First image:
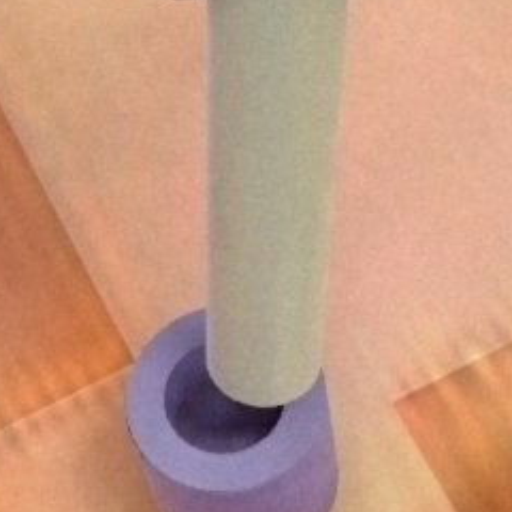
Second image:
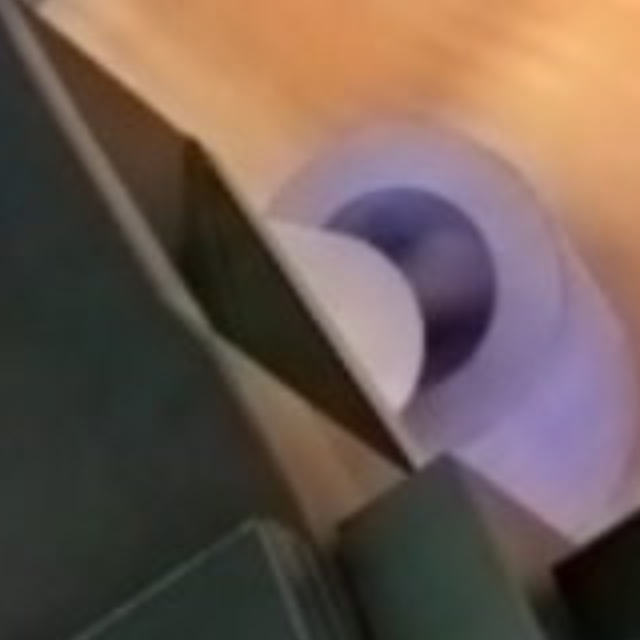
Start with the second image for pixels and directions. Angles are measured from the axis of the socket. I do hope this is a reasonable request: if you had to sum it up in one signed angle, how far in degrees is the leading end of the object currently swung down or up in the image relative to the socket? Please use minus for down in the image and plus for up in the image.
+14°

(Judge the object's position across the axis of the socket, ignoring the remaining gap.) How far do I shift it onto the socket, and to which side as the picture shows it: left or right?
5 mm to the right

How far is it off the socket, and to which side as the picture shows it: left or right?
5 mm to the left

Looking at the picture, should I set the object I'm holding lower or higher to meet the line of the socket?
higher

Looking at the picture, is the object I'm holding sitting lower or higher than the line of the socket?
lower
